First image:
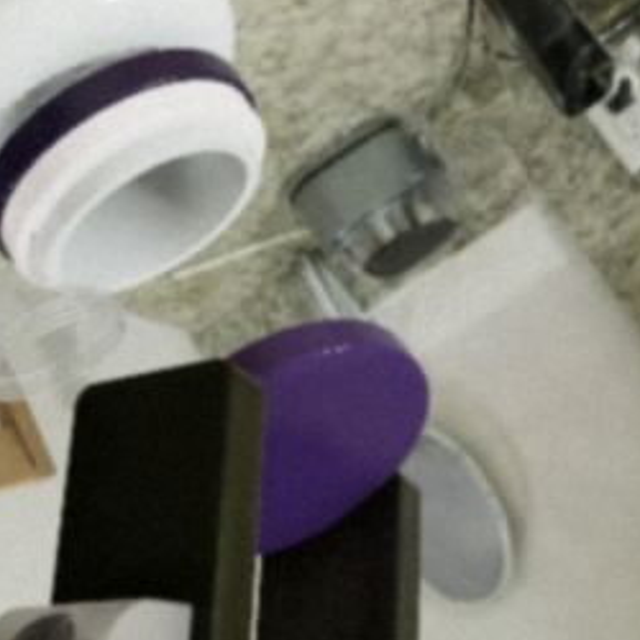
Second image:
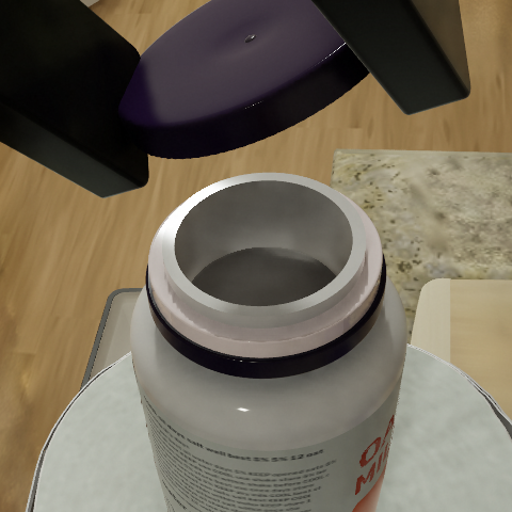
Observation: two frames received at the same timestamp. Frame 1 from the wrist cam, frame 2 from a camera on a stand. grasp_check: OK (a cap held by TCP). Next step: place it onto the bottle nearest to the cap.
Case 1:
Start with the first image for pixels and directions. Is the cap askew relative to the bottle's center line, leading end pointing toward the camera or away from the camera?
away
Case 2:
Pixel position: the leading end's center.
(280, 434)
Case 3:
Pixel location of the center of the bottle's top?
(156, 224)
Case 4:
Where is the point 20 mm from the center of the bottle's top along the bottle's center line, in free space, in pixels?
(231, 349)
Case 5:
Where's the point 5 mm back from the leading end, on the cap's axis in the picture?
(298, 462)
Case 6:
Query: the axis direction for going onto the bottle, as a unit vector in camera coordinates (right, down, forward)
[-0.50, -0.84, 0.20]
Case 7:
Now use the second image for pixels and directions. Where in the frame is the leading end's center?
(258, 68)
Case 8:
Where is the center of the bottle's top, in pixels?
(261, 238)
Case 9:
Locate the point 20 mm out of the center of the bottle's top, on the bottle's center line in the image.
(258, 142)
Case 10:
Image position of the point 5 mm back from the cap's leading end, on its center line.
(243, 35)
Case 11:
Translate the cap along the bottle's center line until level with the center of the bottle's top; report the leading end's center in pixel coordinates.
(262, 239)
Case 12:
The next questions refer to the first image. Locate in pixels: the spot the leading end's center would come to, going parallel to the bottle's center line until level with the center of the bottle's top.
(156, 224)
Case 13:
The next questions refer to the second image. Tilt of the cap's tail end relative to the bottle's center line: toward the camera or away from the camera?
away
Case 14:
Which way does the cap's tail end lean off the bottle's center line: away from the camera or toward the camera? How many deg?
away, 11 degrees
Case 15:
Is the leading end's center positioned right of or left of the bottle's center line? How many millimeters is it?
right, 0.2 mm
